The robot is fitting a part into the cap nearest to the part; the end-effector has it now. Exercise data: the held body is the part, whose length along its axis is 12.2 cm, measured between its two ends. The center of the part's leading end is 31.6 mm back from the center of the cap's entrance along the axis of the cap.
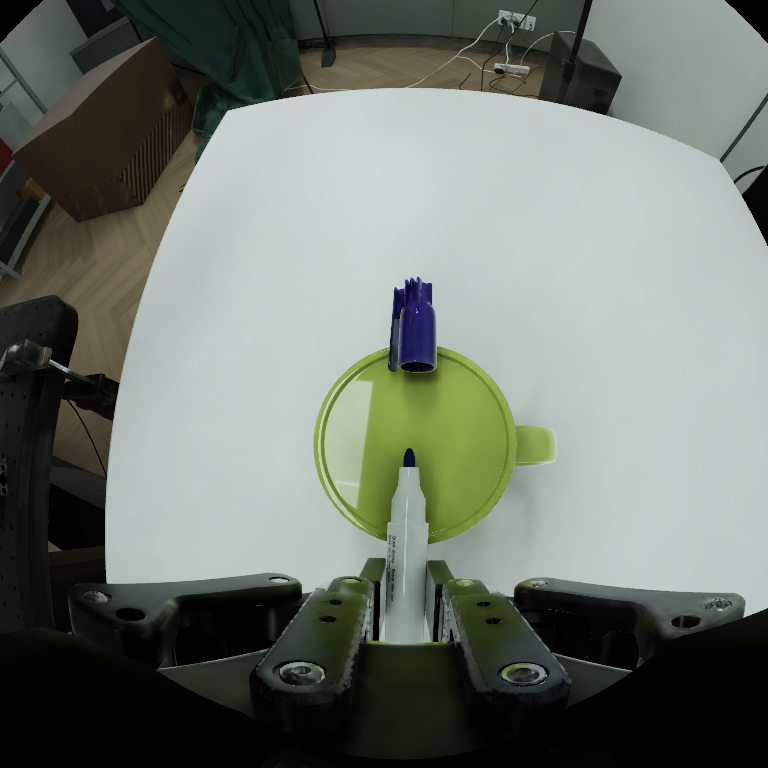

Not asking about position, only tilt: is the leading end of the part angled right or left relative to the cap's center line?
left
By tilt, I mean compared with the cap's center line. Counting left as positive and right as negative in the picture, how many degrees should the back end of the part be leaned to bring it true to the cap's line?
2°
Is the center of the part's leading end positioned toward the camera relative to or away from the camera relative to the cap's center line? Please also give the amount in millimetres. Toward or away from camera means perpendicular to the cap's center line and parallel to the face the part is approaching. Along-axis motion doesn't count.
toward, 0.2 mm
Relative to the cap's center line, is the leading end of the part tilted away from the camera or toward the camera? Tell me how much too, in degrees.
away, 1°
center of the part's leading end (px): (409, 447)
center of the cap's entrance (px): (417, 367)
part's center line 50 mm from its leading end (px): (406, 578)
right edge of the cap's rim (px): (433, 367)
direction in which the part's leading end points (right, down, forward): [0.03, -0.96, 0.28]
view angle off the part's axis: 84°
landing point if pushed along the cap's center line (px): (412, 367)
